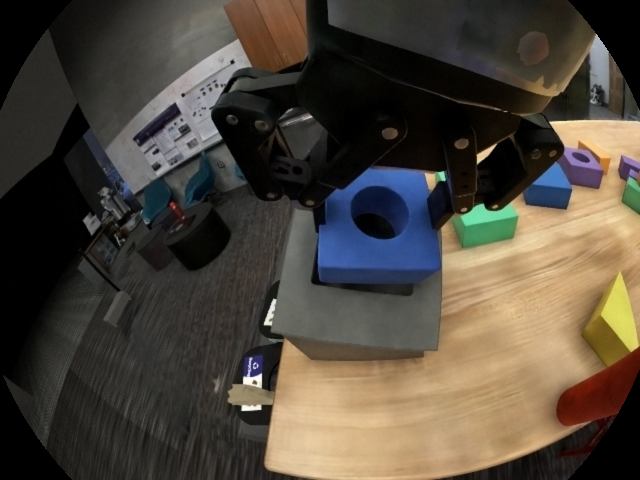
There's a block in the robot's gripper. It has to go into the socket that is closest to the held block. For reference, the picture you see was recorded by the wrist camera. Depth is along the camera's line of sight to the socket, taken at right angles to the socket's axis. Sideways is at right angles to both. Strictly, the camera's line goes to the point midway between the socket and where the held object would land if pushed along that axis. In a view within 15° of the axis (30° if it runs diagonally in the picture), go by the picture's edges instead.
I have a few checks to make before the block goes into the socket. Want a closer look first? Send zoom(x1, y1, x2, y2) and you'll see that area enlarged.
zoom(230, 130, 440, 340)
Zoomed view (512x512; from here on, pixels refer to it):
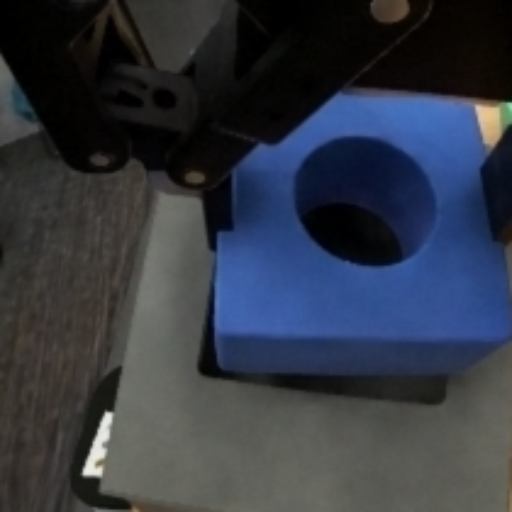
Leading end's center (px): (342, 257)
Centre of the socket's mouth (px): (335, 272)
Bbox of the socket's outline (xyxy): [194, 154, 450, 407]
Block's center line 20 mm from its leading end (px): (353, 228)
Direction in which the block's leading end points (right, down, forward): [0.03, 0.39, 0.92]
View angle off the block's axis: 26 deg
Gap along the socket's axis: 2.0 mm
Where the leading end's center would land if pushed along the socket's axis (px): (341, 259)
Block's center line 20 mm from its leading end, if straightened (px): (353, 231)

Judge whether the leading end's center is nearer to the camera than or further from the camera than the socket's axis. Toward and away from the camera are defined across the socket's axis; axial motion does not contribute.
Further

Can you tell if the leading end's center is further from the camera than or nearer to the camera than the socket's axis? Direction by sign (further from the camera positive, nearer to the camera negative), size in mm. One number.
4.9

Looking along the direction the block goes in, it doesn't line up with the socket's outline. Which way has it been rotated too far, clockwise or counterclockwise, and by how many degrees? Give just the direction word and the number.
counterclockwise 6

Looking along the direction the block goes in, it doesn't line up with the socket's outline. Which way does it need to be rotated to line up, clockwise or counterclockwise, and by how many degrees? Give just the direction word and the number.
clockwise 6

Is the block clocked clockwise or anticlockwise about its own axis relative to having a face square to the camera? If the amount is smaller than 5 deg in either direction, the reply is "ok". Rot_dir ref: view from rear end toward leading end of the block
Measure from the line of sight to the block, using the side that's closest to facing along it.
Anticlockwise
